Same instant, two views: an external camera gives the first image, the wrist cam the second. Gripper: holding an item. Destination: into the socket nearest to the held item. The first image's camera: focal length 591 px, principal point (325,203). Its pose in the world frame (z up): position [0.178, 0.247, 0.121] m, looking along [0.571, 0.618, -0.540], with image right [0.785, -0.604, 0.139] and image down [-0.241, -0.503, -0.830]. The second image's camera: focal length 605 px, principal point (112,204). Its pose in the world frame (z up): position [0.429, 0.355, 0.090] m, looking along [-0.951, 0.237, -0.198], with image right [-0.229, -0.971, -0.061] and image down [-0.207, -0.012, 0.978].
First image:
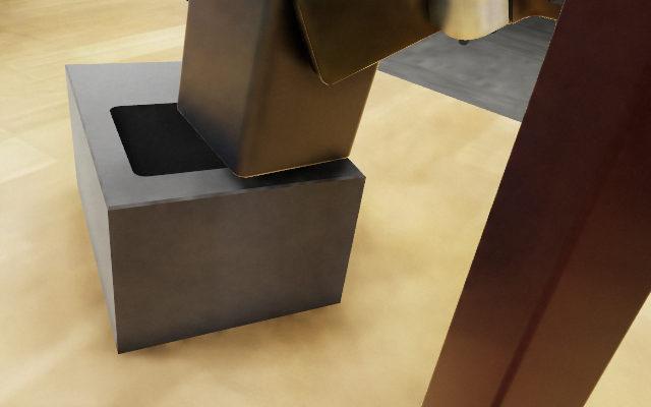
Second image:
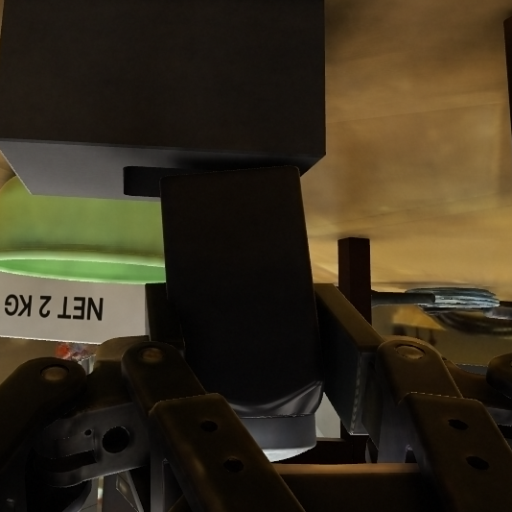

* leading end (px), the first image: (263,132)
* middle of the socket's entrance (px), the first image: (194,132)
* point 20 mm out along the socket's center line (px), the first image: (196,62)
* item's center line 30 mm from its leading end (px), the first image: (284,23)
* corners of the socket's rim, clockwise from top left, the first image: (107,106), (239,99), (287,161), (135,177)
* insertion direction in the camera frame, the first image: [-0.14, 0.83, 0.54]
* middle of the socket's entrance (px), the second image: (186,185)
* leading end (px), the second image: (229,188)
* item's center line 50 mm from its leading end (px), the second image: (242,373)
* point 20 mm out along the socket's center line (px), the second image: (184,249)
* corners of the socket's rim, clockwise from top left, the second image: (122,165), (264,173), (239,201), (123,195)
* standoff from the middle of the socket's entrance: 4 mm
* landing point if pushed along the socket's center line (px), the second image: (229,174)
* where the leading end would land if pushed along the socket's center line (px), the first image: (262,146)

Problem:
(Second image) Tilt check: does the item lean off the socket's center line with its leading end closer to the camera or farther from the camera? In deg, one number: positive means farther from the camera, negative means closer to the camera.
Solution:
3

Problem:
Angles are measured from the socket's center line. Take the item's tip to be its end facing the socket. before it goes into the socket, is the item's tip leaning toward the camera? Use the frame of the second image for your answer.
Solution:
no

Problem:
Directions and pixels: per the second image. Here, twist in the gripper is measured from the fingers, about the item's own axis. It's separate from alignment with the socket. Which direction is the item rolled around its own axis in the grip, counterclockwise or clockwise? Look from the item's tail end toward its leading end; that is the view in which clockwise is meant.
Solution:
counterclockwise

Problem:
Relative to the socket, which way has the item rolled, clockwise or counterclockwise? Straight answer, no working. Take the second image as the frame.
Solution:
counterclockwise

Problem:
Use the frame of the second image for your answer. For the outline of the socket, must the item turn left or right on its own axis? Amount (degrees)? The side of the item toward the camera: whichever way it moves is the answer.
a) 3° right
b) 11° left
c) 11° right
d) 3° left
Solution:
c

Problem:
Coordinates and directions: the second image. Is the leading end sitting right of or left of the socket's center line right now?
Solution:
right

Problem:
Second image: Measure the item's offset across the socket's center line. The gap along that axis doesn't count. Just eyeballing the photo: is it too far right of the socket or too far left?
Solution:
It's too far right.

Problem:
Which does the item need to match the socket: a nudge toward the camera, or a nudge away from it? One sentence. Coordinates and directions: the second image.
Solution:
It needs a nudge away from the camera.

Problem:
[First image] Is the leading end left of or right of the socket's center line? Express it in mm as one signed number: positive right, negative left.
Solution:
18

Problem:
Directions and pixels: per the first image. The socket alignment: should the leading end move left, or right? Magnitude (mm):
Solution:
left, 18 mm

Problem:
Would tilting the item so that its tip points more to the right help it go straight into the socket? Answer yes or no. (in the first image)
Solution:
yes
